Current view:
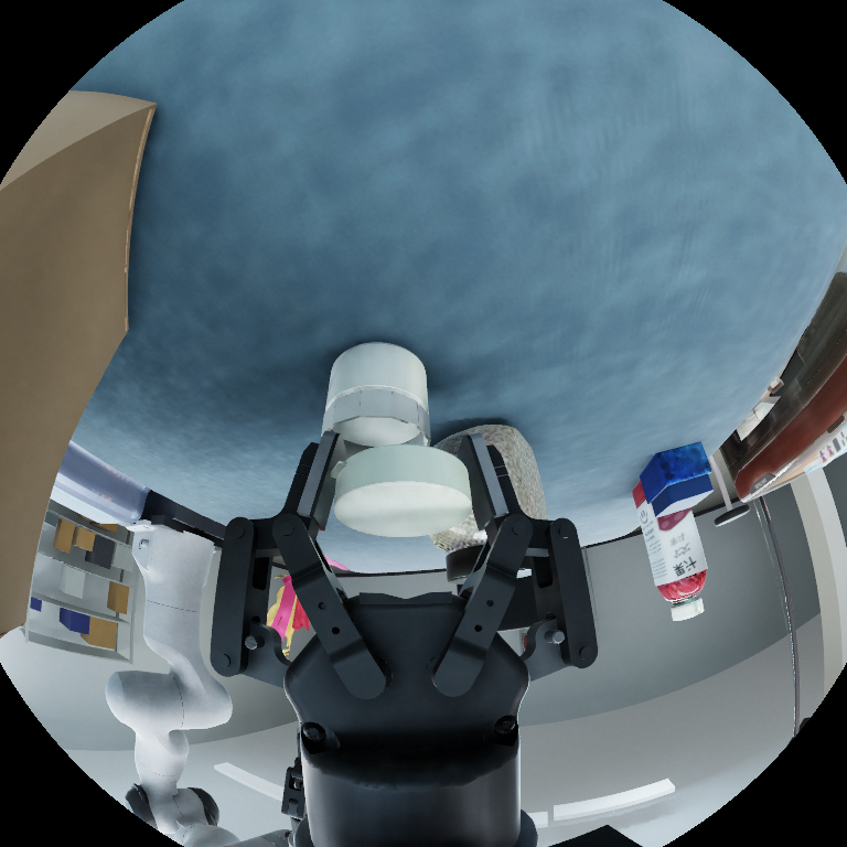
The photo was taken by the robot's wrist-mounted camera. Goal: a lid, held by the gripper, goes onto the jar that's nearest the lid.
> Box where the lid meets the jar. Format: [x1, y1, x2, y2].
[290, 300, 550, 560]
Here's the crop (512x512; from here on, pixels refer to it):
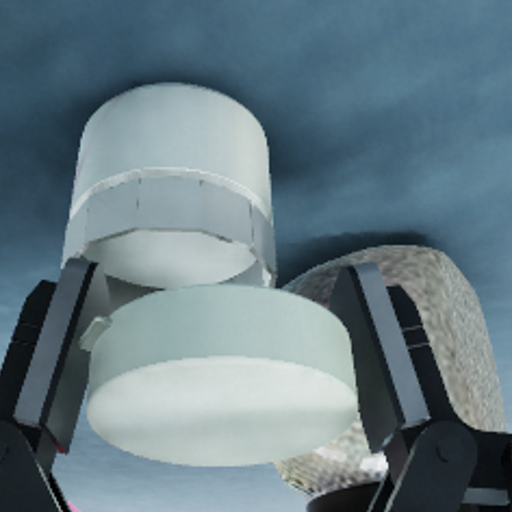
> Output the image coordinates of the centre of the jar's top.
(168, 287)
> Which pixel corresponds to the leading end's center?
(221, 354)
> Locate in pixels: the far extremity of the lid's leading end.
(217, 406)
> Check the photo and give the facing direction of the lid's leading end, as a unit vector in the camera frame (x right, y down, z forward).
[-0.05, -0.79, 0.61]
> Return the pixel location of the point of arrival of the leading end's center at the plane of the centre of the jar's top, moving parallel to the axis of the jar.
(219, 263)
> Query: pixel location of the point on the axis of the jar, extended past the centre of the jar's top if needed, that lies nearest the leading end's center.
(166, 374)
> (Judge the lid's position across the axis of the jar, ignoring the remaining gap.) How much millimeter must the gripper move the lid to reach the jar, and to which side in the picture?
11.7 mm to the left
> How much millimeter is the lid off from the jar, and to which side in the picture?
11.7 mm to the right
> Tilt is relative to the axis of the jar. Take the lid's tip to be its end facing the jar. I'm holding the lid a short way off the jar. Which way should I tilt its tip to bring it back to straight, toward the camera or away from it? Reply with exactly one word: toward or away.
toward
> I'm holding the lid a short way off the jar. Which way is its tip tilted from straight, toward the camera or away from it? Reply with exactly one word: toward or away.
away
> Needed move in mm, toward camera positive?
-11.6 mm
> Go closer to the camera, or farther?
Farther.
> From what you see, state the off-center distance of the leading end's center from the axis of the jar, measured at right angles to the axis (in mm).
16.4
